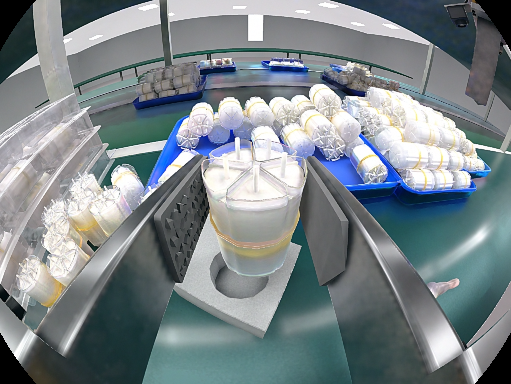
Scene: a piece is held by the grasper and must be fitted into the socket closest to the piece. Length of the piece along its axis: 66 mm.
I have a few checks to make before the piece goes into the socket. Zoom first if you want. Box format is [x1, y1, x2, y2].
[120, 80, 380, 340]
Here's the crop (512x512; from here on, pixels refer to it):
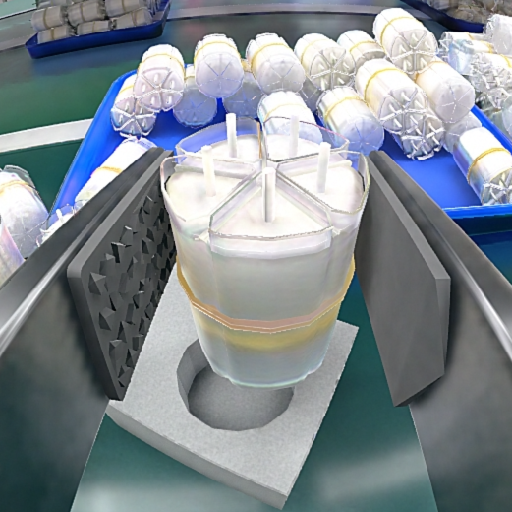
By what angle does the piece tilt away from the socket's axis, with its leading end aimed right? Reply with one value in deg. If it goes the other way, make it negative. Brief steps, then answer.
Leading end at (265, 334)
50 mm back along its center line: (265, 202)
If it were straight, that would be at (265, 203)
The difference has a component of 0.5 px left
At about 4.98 px/mm, that's 0.5 / 4.98 = 0.1 mm
Its upper end leans asin(0.1 / 50) = 0° that way
Final answer: 0
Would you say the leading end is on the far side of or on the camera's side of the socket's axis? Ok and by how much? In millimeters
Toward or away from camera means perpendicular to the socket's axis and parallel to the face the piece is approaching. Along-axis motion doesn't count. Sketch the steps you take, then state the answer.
Leading end at (265, 334), socket at (236, 374)
Gap along the axis ≈ 23.4 mm
Pushed straight in, it lands at (264, 369)
Its miss has a component of 4.0 px away from the camera
Scale that way ≈ 2.59 px/mm
Offset = 4.0 / 2.59 = 1.5 mm
Final answer: far side, 1.5 mm
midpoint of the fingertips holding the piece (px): (265, 200)
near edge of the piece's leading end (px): (270, 393)
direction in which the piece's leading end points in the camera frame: [0.00, 0.74, 0.67]
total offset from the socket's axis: 9.8 mm
